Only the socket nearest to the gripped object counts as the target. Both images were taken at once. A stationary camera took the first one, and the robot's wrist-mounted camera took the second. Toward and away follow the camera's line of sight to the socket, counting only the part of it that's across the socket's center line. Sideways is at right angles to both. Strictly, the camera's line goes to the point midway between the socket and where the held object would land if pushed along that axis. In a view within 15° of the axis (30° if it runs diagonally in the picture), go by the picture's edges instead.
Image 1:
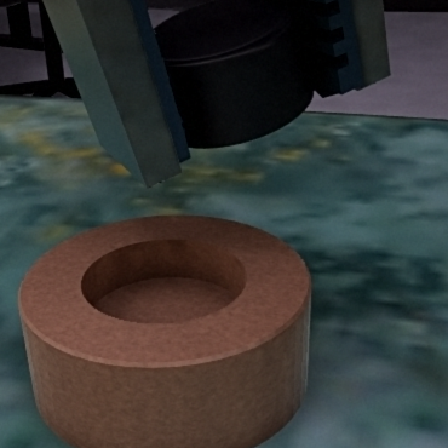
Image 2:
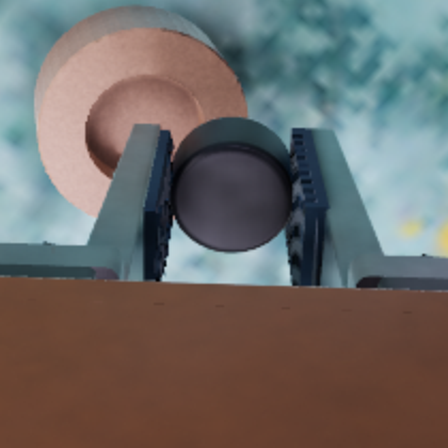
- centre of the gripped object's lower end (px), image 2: (231, 172)
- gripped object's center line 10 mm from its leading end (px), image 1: (221, 50)
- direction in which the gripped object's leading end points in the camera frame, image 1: [0.27, 0.75, 0.60]
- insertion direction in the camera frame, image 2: [-0.20, -0.45, 0.87]
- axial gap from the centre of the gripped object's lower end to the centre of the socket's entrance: 27.7 mm
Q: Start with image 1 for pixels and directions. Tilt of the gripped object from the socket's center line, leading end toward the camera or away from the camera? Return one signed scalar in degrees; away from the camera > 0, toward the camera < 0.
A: 7
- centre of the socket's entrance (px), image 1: (163, 277)
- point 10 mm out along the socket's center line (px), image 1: (160, 226)
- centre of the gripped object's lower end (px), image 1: (234, 107)
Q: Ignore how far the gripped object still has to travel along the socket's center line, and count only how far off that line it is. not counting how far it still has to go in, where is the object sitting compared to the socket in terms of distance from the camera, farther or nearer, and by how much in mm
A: farther, 6.7 mm
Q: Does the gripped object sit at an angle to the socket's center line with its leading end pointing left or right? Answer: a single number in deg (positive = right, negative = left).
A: 12
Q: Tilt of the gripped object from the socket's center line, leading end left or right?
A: right
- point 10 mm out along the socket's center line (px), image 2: (152, 148)
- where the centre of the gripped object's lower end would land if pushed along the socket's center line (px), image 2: (205, 125)
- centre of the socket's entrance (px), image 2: (145, 132)
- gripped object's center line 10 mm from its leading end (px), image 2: (231, 193)
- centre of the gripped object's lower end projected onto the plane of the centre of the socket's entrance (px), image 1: (236, 256)
